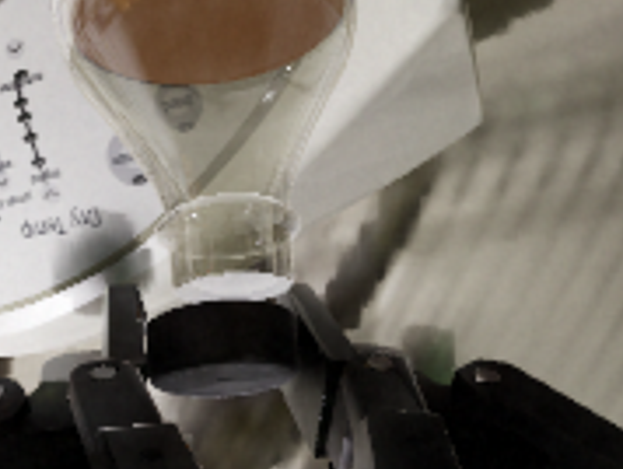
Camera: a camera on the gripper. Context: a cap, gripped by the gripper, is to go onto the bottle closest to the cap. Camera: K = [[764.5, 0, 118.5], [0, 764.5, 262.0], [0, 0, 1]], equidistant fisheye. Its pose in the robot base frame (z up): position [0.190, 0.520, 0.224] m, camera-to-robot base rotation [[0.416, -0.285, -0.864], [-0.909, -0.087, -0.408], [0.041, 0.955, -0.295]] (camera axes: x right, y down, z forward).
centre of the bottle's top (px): (233, 290)
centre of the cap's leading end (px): (220, 325)
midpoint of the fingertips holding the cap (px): (207, 322)
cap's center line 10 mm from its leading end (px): (223, 373)
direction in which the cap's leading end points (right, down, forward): [-0.02, -0.92, 0.40]
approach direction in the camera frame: [-0.04, -0.95, 0.30]
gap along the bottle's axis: 6 mm
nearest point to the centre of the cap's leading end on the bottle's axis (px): (235, 318)
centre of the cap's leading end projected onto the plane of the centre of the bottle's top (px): (218, 297)
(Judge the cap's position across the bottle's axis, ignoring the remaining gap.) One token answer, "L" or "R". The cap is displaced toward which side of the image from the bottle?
L
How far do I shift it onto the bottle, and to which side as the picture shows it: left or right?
3 mm to the right
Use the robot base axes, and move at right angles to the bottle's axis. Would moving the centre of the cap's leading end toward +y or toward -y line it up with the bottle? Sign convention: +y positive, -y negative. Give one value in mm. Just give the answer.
0
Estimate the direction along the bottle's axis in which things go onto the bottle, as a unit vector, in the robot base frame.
[0.00, 0.00, -1.00]
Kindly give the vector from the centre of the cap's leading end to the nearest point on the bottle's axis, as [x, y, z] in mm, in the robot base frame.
[5.6, -0.1, 0.0]
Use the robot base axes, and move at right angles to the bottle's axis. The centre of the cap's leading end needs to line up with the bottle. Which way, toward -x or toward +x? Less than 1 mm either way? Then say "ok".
+x
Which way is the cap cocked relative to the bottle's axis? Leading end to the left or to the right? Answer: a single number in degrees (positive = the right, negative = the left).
0
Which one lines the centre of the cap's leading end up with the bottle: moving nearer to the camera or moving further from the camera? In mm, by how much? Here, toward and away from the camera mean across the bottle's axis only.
Can't tell exactly from this view: somewhere between 14 mm nearer and 2 mm nearer. A closer look or another angle would help.
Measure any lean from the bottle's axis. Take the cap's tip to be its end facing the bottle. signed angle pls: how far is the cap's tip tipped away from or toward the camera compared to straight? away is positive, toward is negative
+6°
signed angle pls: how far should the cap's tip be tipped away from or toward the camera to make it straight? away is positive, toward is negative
-6°
